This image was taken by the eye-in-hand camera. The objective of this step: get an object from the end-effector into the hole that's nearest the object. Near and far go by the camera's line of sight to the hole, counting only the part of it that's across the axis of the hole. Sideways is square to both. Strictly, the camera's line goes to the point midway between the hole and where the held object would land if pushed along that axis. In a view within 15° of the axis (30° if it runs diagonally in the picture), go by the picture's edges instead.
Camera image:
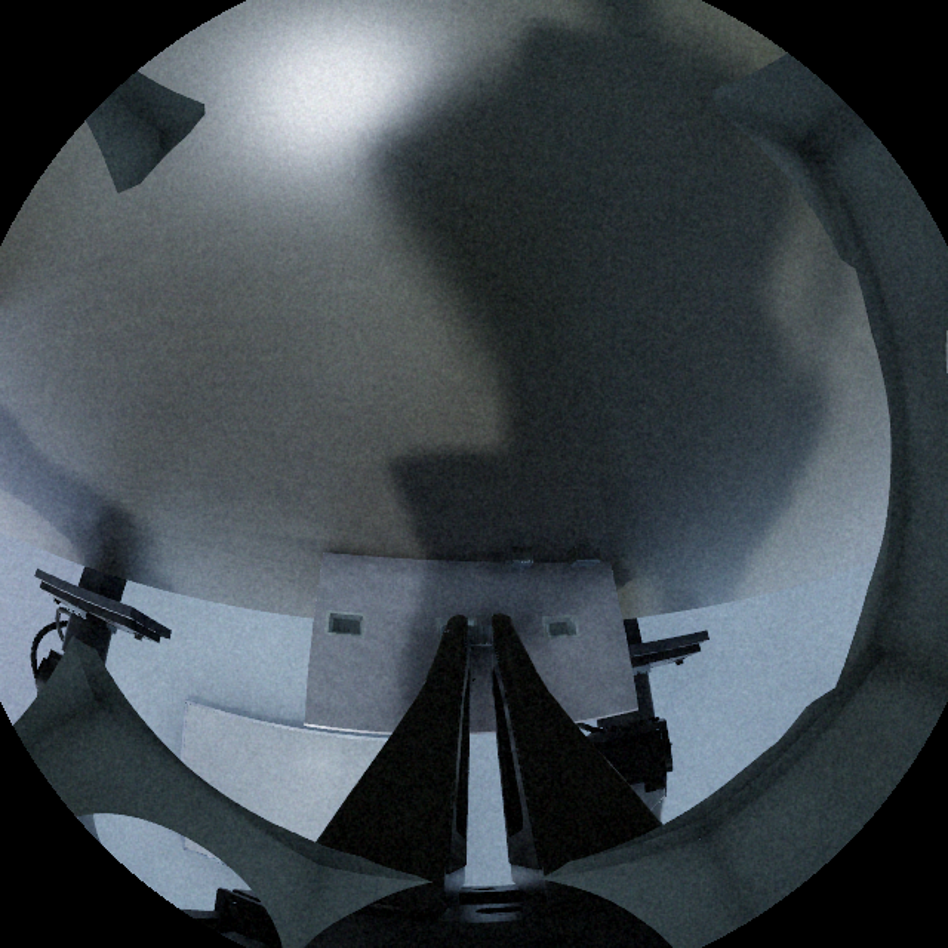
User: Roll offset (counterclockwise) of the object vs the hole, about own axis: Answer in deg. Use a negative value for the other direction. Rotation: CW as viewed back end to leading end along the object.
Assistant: -2
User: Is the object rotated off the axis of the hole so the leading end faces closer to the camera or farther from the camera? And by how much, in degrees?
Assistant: 16 deg farther
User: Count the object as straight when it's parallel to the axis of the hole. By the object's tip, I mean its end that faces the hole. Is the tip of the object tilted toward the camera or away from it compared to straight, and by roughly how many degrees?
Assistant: Away from the camera, 16°
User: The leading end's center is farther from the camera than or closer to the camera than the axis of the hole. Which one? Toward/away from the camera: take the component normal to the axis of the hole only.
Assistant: closer
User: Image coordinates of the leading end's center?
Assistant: (479,636)
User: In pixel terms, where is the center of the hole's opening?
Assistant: (457,629)
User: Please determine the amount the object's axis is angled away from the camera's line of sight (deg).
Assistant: 1
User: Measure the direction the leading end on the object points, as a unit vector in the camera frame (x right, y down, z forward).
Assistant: [0.00, 0.44, 0.90]
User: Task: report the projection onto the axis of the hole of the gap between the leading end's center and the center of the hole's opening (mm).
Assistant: 15.2
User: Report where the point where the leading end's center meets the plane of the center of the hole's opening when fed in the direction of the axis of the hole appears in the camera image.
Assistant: (471,646)
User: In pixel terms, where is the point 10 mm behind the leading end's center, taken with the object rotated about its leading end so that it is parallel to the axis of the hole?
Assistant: (485,628)
